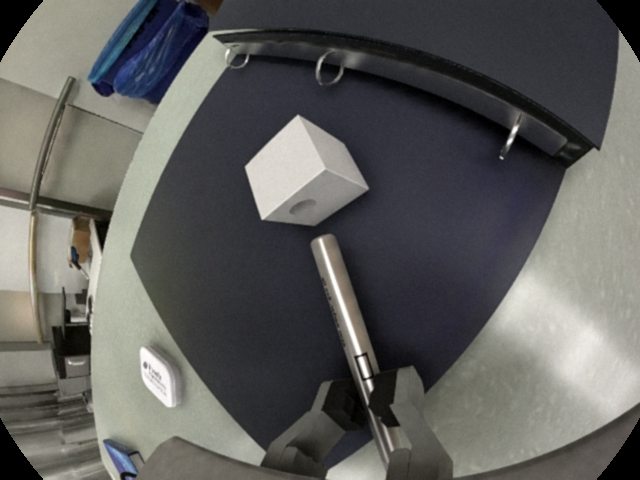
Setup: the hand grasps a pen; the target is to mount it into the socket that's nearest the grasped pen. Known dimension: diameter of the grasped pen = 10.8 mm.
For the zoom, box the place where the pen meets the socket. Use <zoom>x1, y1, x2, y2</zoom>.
<zoom>210, 150, 400, 340</zoom>
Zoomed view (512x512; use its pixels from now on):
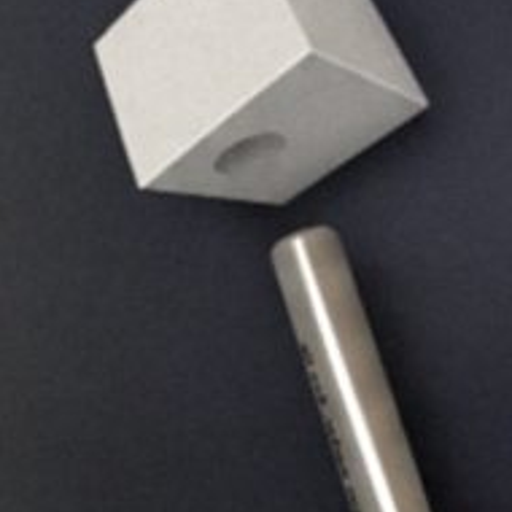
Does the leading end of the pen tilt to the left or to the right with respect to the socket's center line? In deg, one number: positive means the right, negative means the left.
+5
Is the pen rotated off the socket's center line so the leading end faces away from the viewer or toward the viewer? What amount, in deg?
0°
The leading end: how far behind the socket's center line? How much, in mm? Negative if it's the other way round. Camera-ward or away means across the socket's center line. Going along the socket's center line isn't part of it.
-1.6
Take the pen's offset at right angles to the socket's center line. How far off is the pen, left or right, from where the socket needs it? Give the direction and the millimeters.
2.4 mm right
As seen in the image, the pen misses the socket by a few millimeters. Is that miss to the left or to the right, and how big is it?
To the right, 2.4 mm
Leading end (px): (302, 239)
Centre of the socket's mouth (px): (250, 154)
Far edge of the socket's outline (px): (257, 168)
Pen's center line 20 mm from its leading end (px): (343, 362)
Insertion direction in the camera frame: [-0.37, -0.88, 0.28]
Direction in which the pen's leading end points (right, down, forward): [-0.30, -0.91, 0.28]
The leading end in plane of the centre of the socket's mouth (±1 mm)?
No
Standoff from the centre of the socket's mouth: 17.4 mm
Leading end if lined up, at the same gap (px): (289, 247)
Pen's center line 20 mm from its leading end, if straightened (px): (352, 358)
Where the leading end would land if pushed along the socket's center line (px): (262, 144)
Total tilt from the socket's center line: 5°
